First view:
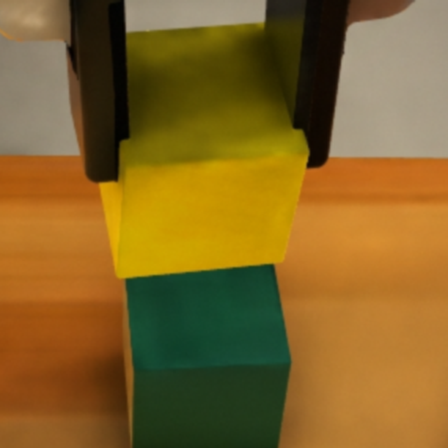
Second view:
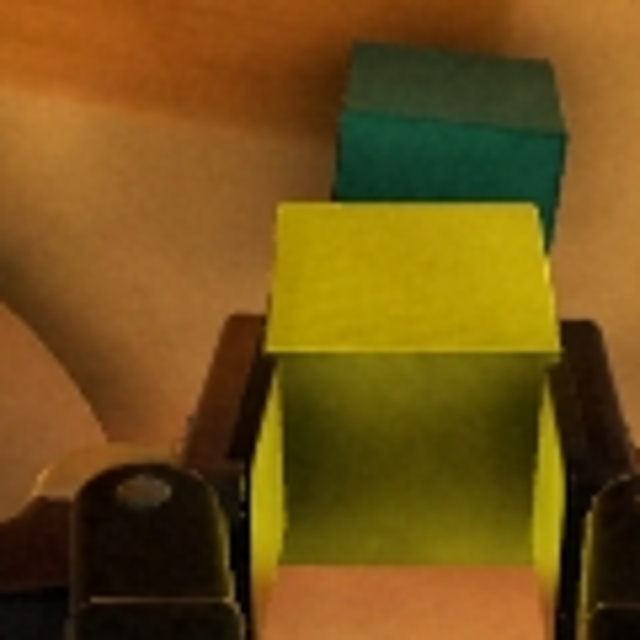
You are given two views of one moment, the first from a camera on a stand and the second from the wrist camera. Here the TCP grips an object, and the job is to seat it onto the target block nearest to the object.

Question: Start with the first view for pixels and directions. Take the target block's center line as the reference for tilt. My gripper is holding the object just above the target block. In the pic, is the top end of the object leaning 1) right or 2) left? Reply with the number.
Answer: 1
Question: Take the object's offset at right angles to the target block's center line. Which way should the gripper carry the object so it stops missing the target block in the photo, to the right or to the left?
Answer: It should carry it to the right.
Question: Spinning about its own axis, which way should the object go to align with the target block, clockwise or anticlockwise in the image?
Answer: It should go clockwise.
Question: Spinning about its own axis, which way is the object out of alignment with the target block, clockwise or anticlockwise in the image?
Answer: It's out anticlockwise.
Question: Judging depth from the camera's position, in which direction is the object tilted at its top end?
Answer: Toward the camera's position
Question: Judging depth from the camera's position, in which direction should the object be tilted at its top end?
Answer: Away from the camera's position
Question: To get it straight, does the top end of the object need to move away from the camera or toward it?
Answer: Away
